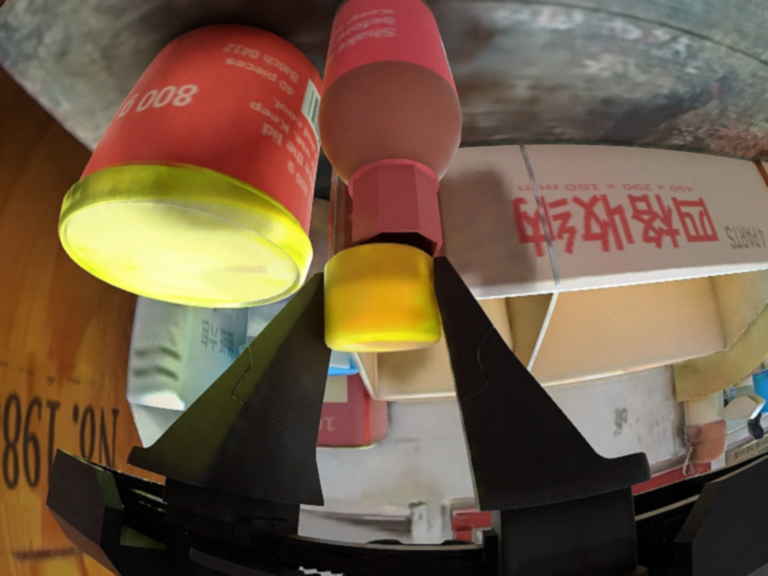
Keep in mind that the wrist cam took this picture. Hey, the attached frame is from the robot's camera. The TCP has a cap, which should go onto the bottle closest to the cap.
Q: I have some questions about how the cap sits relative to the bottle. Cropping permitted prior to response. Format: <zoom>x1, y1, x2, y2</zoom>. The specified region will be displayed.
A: <zoom>260, 190, 500, 430</zoom>
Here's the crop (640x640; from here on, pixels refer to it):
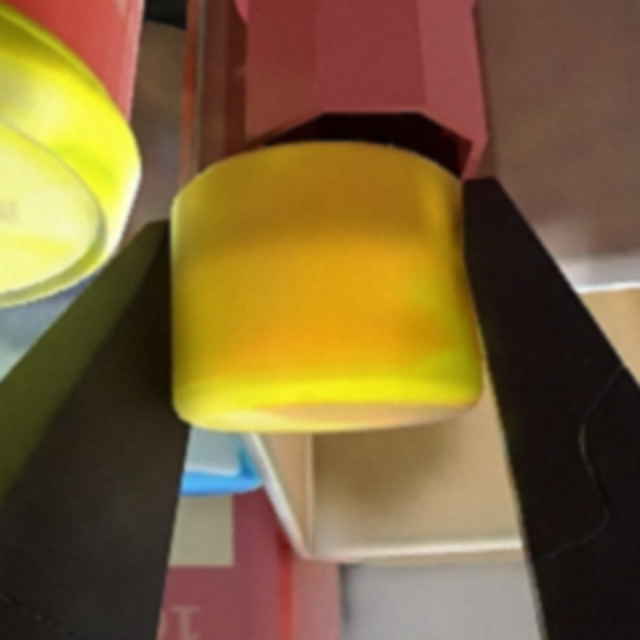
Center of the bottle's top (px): (364, 162)
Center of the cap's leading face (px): (319, 192)
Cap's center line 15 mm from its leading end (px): (324, 318)
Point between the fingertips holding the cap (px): (336, 214)
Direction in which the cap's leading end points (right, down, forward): [-0.05, -0.96, 0.28]
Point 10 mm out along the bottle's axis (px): (368, 243)
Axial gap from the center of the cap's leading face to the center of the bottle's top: 2.4 mm
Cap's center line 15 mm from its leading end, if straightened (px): (322, 316)
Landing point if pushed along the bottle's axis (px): (318, 174)
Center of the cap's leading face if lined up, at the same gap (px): (365, 181)
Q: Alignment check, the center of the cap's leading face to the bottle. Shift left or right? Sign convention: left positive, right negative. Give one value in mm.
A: -5.4
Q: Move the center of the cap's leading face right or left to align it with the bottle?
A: Right
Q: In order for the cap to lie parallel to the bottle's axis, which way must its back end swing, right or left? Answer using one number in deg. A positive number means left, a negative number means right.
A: +1
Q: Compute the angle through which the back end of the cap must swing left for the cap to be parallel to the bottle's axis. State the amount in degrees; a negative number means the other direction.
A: +1
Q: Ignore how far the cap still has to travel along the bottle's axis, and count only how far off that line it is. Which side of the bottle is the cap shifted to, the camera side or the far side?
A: The far side, 2.7 mm.
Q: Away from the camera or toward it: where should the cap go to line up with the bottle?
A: Toward it
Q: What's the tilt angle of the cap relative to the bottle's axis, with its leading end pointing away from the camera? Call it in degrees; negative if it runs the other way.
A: -3
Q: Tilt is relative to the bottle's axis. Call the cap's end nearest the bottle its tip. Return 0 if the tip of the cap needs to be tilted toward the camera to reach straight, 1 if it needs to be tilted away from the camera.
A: 1
